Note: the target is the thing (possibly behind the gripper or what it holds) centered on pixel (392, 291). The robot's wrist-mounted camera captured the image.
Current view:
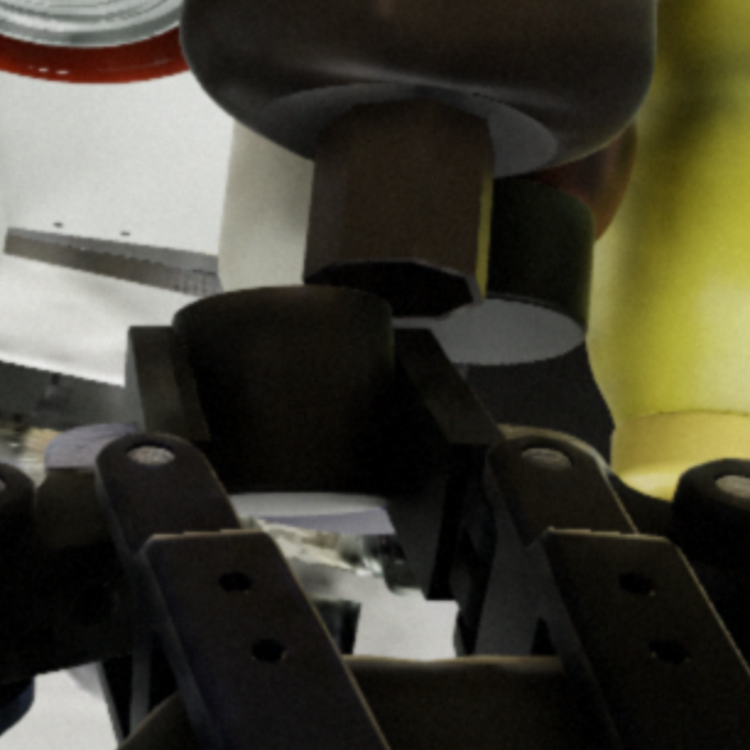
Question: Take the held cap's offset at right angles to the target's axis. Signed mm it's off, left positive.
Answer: 14.9 mm

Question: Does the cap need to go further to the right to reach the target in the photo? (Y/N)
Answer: Y

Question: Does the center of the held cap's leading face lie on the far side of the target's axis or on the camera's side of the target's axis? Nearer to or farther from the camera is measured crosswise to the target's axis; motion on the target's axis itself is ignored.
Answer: Camera's side

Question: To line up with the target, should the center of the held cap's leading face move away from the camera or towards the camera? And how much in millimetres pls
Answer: Away, 2.5 mm

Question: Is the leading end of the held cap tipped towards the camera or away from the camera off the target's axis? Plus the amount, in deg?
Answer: Towards, 5°

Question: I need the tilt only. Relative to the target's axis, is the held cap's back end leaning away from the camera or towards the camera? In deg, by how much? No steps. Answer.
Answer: Away, 5°

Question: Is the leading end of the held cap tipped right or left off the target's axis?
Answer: Left
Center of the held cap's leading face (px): [280, 315]
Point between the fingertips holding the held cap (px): [269, 390]
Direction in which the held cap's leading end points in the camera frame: [0.01, -0.98, 0.20]
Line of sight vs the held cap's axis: 75°
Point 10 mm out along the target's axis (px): [386, 359]
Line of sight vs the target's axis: 69°
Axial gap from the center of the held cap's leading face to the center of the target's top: 5.8 mm
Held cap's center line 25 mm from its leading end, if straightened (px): [260, 491]
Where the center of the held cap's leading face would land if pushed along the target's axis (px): [284, 276]
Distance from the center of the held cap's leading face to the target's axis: 15.1 mm
